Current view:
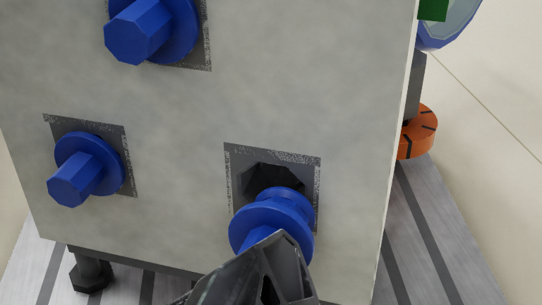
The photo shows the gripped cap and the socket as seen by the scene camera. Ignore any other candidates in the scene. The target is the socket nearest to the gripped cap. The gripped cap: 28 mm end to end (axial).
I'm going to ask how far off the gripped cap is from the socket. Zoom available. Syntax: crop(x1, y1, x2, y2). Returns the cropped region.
crop(210, 110, 370, 270)
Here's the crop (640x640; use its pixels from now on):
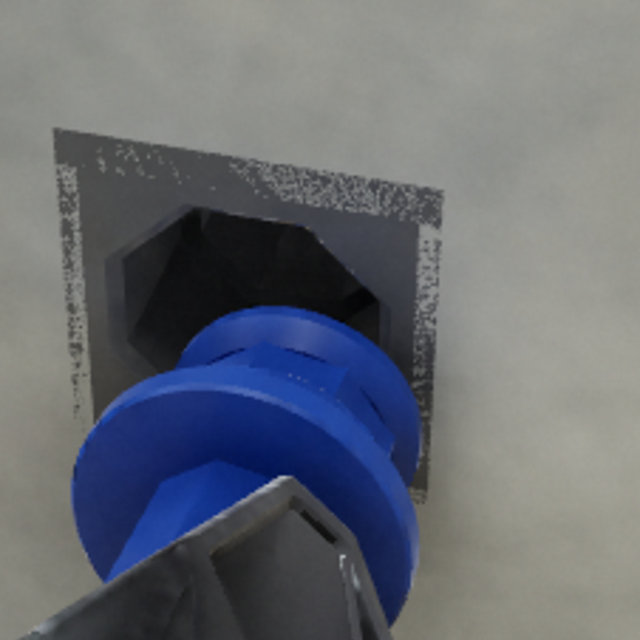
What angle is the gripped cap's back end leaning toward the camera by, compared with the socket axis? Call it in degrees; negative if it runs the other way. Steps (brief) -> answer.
If it were straight, the gripped cap would be seen about 44° from end-on
It's seen about 39° from end-on
Its back end leans 44 - 39 = 5° toward the camera, so its leading end points away from the camera
=> 5
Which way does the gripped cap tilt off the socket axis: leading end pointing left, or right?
right
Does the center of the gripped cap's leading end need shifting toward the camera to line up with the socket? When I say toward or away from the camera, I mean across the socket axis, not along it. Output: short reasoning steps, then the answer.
Leading end at [304, 401], socket at [246, 330]
Gap along the axis ≈ 2.5 mm
Pushed straight in, it lands at [313, 378]
Its miss has a component of 17.9 px away from the camera
Scale that way ≈ 10.37 px/mm
Offset = 17.9 / 10.37 = 1.7 mm
=> yes
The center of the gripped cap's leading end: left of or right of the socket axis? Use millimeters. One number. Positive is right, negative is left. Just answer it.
5.6
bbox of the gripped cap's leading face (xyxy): [188, 296, 423, 501]
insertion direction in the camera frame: [0.28, -0.56, 0.78]
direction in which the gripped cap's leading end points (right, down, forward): [0.30, -0.47, 0.83]
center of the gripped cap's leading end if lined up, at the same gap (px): [236, 352]
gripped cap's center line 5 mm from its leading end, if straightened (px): [285, 448]
